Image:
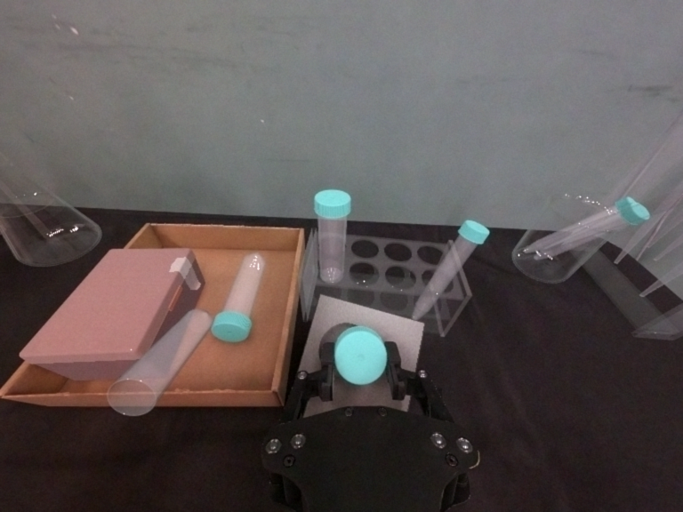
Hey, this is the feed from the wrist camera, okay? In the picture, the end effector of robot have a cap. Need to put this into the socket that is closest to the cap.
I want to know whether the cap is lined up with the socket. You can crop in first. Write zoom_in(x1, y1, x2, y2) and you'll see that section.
zoom_in(310, 290, 460, 440)
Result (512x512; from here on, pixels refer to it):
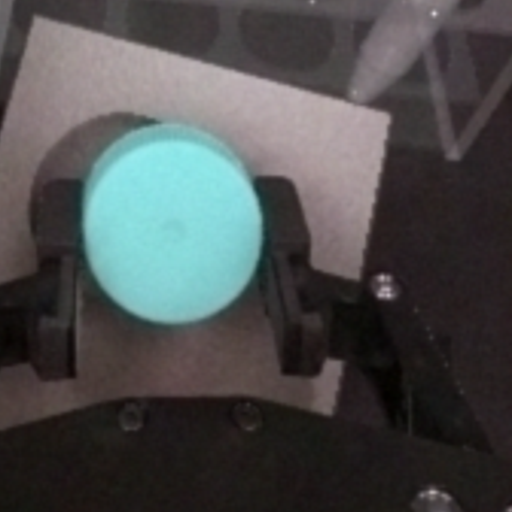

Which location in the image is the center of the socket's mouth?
(122,208)

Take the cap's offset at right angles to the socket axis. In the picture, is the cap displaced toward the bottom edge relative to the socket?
No

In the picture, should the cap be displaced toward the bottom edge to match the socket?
Yes

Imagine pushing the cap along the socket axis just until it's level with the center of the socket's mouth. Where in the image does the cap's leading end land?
(163,203)

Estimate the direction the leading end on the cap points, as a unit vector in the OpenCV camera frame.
[0.00, 0.09, 1.00]

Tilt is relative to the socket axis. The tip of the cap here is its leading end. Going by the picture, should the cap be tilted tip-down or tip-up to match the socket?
tip-down

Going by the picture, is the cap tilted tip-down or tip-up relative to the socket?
tip-up

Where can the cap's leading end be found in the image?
(168,212)

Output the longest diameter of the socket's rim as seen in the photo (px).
196

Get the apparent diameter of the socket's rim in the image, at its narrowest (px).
185

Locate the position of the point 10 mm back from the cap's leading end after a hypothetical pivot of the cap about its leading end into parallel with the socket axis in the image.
(173,220)
